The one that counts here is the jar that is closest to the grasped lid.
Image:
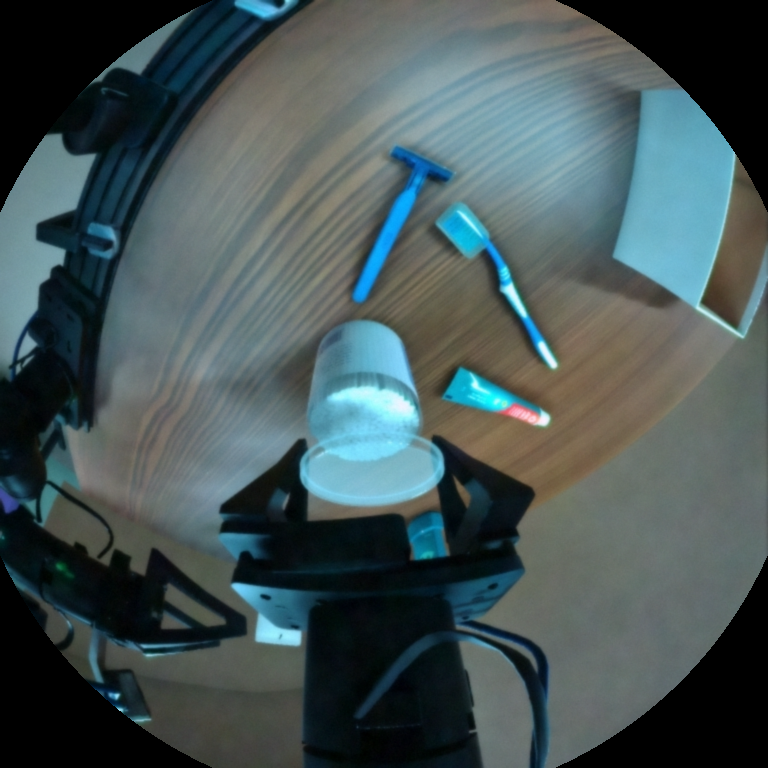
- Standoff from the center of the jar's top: 32 mm
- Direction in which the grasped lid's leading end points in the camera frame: [-0.07, -0.71, 0.70]
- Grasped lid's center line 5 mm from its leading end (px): [372, 479]
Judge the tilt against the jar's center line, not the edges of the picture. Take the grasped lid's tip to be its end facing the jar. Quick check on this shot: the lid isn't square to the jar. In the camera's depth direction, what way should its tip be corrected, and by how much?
Away from the camera, 6°
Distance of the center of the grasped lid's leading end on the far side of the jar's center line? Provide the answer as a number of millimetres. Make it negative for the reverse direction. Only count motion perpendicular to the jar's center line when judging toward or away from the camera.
0
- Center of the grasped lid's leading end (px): [372, 471]
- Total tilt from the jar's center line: 6°
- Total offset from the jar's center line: 3 mm
